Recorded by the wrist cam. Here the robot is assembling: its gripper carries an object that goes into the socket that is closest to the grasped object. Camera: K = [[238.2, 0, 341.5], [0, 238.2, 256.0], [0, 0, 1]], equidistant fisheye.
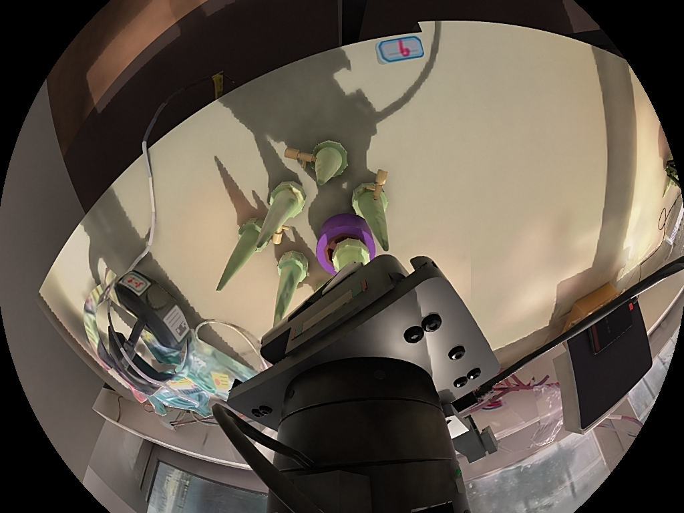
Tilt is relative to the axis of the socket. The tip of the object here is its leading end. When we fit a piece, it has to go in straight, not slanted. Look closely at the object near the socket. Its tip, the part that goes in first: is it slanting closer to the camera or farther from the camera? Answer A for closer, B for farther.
B
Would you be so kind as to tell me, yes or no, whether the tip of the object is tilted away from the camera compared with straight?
Yes
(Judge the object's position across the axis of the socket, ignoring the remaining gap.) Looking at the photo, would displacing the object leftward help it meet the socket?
Yes
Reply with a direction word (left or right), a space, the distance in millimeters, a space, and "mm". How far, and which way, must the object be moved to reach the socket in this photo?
left 4.5 mm
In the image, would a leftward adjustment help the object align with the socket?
Yes
